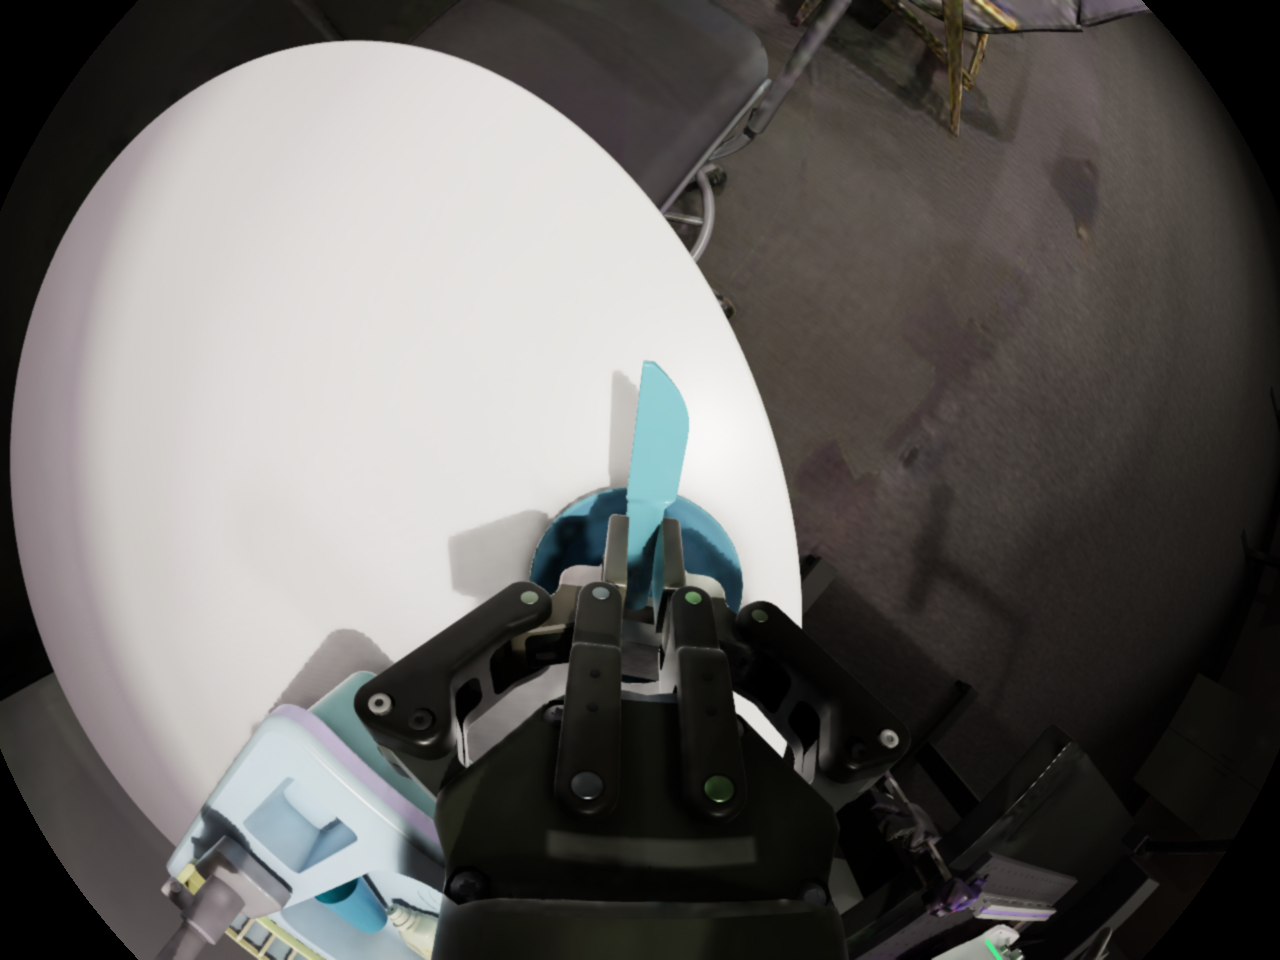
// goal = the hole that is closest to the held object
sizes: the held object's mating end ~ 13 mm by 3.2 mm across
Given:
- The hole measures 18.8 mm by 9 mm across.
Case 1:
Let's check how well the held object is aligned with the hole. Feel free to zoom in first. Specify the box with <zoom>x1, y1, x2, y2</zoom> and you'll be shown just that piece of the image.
<zoom>530, 510, 680, 660</zoom>
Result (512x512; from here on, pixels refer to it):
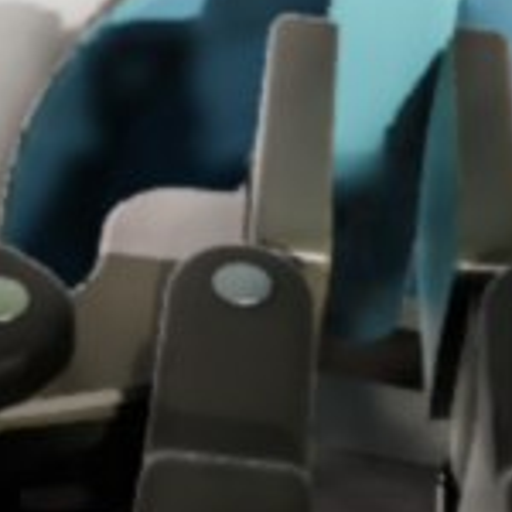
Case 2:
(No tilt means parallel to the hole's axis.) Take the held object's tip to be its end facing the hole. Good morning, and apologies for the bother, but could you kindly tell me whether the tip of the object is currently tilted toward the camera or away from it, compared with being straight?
Toward
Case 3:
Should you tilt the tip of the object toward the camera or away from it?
away
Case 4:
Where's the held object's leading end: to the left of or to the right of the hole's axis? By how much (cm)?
Left, 0.22 cm
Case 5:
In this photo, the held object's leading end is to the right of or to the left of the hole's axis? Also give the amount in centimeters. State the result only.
Left, 0.22 cm
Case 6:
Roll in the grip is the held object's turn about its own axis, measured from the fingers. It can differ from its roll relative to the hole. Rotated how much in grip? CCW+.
-7.4°
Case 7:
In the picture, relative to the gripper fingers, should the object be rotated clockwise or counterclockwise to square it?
It should be rotated counterclockwise.
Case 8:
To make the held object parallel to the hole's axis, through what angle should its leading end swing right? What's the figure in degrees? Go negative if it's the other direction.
-0.9
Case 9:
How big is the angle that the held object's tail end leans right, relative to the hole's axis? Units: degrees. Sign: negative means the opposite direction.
-0.9
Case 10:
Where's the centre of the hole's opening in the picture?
[359, 349]
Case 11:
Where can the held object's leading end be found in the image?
[344, 333]
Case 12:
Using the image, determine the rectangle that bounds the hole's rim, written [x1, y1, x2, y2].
[276, 306, 439, 393]
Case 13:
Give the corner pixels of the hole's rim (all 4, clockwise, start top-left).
[290, 306], [439, 334], [430, 393], [276, 364]
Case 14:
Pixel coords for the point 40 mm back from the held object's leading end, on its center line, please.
[381, 84]
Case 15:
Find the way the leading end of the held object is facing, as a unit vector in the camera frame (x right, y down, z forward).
[-0.11, 0.82, 0.55]
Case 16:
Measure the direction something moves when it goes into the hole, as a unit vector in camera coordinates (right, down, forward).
[-0.11, 0.77, 0.63]
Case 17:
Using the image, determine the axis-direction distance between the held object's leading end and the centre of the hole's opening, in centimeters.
0.29 cm
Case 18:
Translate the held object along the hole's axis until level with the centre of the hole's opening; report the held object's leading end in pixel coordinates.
[341, 347]
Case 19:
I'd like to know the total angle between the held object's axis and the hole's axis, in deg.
5.6 degrees
